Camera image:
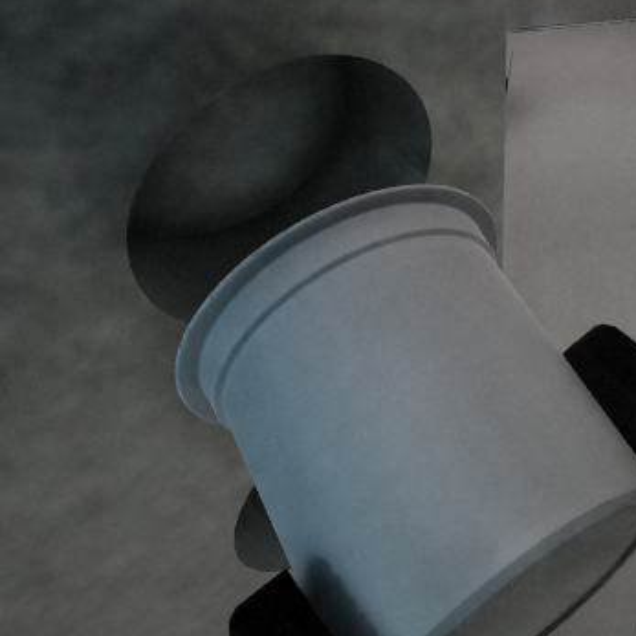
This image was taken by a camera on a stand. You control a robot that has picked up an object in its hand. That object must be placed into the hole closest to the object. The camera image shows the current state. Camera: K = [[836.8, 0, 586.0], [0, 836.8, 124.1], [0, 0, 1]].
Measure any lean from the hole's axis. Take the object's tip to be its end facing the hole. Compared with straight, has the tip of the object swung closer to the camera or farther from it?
closer
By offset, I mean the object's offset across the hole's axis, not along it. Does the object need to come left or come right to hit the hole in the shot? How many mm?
Right, 4.3 mm
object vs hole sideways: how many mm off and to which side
4.3 mm, left
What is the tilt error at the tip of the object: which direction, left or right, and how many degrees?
Right, 8.3°
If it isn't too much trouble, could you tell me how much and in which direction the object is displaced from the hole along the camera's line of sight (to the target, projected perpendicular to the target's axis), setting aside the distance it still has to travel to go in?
5.0 mm away from the camera
